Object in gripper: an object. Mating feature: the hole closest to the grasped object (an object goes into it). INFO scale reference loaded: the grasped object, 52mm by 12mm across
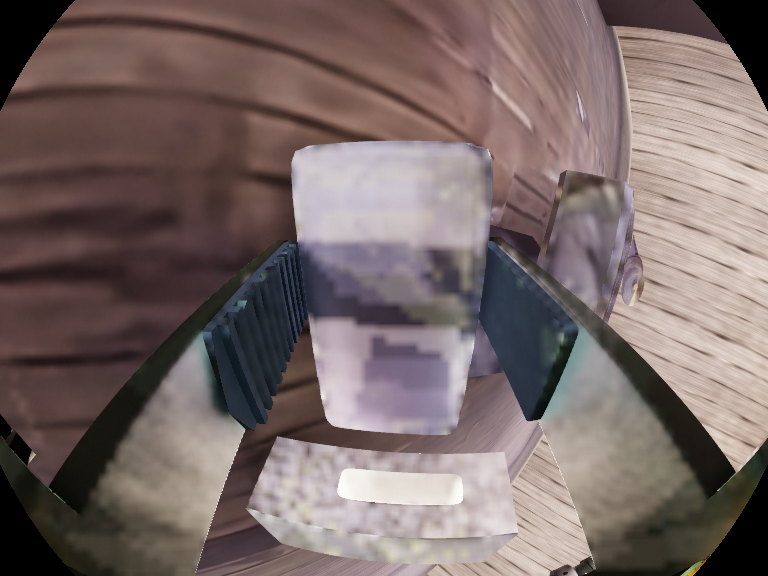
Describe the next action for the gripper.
Move the object 4.7 mm right and 13.2 mm towards the camera. Then push it straight in.
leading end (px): (391, 422)
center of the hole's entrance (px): (400, 487)
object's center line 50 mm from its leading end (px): (391, 316)
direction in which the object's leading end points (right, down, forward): [0.01, 0.91, 0.41]
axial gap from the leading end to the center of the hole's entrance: 34.3 mm
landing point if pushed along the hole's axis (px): (391, 464)
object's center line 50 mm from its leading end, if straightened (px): (390, 317)
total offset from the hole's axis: 14.0 mm
